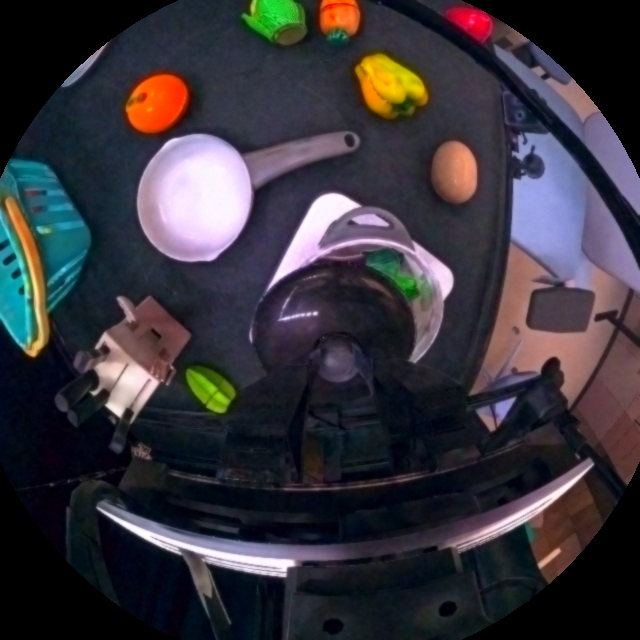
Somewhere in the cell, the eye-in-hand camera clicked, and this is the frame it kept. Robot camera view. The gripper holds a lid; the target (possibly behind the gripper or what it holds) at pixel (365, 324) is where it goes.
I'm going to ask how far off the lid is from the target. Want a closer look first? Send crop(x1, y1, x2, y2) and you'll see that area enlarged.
crop(100, 160, 480, 540)
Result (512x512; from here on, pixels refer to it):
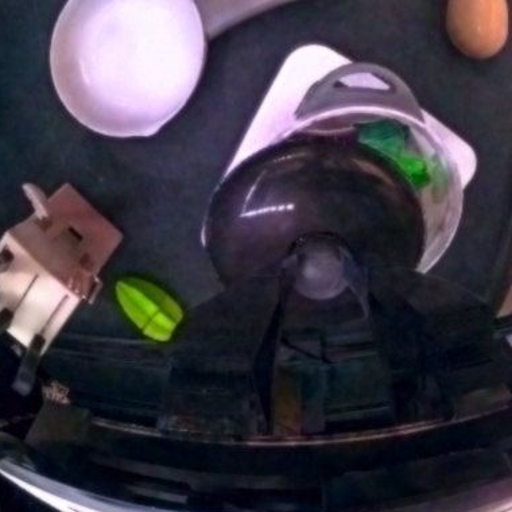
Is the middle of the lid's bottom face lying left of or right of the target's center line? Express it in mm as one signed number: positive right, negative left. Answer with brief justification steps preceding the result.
Leading end at (316, 245), target at (358, 221)
Gap along the axis ≈ 2.7 mm
Pushed straight on, it lands at (316, 242)
Its miss has a component of 45.5 px left
Scale that way ≈ 1.96 px/mm
Offset = 45.5 / 1.96 = 23.2 mm
Final answer: -23.2
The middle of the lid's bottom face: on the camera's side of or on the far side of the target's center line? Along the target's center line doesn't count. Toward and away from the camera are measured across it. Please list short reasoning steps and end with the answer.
Leading end at (316, 245), target at (358, 221)
Gap along the axis ≈ 2.7 mm
Pushed straight on, it lands at (316, 242)
Its miss has a component of 11.8 px away from the camera
Scale that way ≈ 1.62 px/mm
Offset = 11.8 / 1.62 = 7.3 mm
Final answer: Far side
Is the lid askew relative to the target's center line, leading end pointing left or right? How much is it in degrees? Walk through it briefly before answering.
Leading end at (316, 245)
20 mm back along its center line: (318, 270)
If it were straight, that would be at (319, 271)
The difference has a component of 0.6 px left
At about 2.16 px/mm, that's 0.6 / 2.16 = 0.3 mm
Its tail end leans asin(0.3 / 20) = 1° that way, so its leading end points right
Final answer: Right, 1°
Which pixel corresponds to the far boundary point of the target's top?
(370, 300)
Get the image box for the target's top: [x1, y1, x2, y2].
[243, 107, 463, 301]
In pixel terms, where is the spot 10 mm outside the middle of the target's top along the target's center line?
(361, 232)
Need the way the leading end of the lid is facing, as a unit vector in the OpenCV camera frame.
[0.01, -0.48, 0.88]
